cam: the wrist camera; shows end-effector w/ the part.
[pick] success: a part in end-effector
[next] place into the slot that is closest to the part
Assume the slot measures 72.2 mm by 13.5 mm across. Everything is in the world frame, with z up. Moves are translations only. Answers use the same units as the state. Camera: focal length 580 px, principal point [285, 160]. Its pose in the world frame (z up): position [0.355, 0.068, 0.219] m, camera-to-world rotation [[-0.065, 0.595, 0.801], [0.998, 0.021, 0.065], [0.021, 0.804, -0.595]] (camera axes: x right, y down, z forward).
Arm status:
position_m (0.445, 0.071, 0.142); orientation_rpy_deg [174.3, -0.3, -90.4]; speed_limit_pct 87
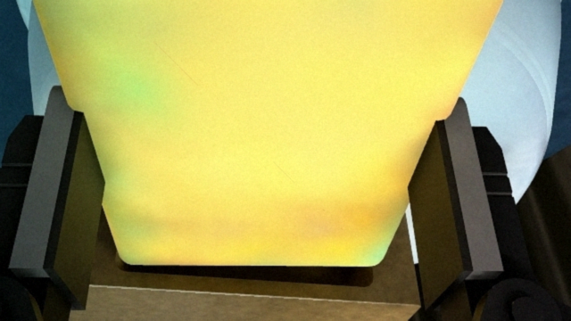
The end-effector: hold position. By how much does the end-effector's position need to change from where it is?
(0.000, 0.000, 0.000)
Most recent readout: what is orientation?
[174.3, -0.3, -90.4]
